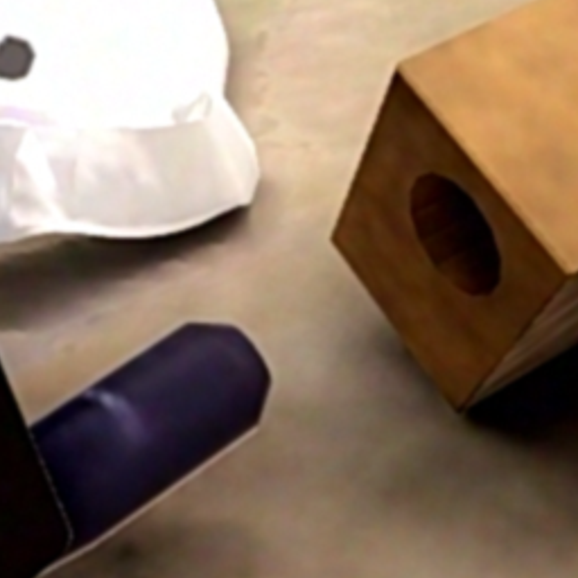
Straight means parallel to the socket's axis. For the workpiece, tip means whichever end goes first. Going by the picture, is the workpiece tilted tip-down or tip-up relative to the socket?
tip-up
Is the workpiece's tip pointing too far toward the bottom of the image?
No
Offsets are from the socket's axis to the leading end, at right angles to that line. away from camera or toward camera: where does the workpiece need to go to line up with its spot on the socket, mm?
toward camera, 10.1 mm
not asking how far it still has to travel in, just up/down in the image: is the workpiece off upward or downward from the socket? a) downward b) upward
a
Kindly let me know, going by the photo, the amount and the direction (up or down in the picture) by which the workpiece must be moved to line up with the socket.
Up, 1.5 mm
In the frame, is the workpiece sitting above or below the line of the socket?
Below
